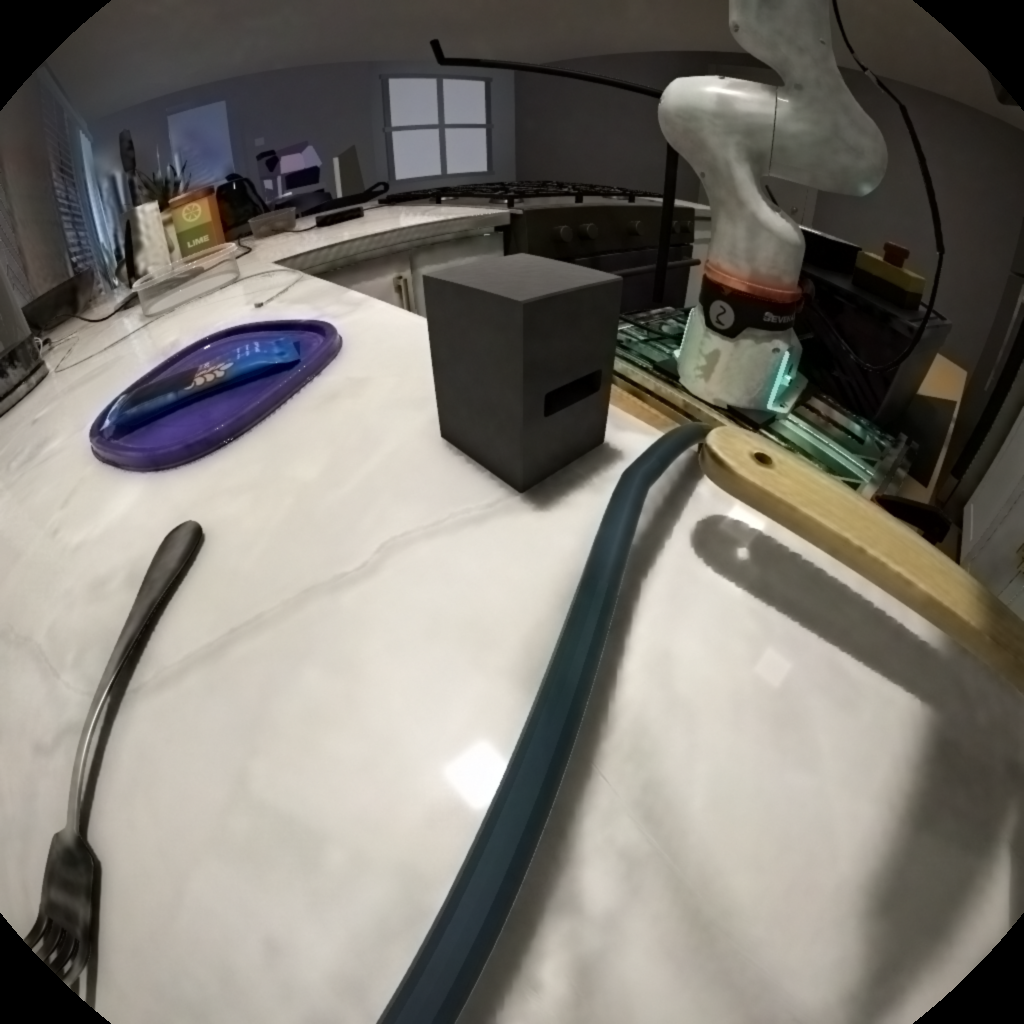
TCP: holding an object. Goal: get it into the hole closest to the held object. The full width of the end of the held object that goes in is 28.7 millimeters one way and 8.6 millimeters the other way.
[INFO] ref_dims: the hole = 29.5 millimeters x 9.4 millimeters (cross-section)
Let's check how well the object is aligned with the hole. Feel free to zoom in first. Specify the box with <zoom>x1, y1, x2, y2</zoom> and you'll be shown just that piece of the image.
<zoom>524, 220, 1024, 720</zoom>
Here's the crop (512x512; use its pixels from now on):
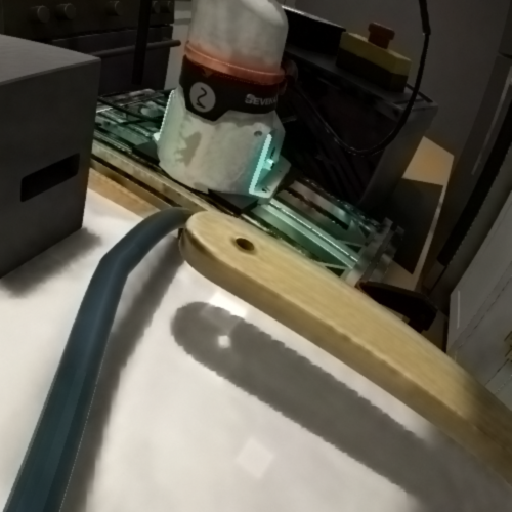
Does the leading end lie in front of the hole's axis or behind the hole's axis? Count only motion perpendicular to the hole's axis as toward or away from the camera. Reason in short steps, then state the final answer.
Leading end at (186, 226), hole at (51, 176)
Gap along the axis ≈ 46.4 mm
Pushed straight in, it lands at (69, 166)
Its miss has a component of 12.0 px away from the viewer
Scale that way ≈ 1.6 px/mm
Offset = 12.0 / 1.6 = 7.5 mm
Final answer: behind
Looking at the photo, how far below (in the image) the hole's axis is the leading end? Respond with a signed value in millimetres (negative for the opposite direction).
-5.6
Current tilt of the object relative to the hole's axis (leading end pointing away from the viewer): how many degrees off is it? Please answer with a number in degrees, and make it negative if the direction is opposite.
-4
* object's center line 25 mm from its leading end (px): (258, 266)
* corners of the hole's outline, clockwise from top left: (21, 178), (80, 151), (77, 174), (20, 203)
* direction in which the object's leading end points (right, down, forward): [-0.72, -0.50, 0.48]
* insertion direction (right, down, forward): [-0.67, -0.51, 0.53]
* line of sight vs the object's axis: 78 degrees
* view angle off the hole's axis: 56 degrees
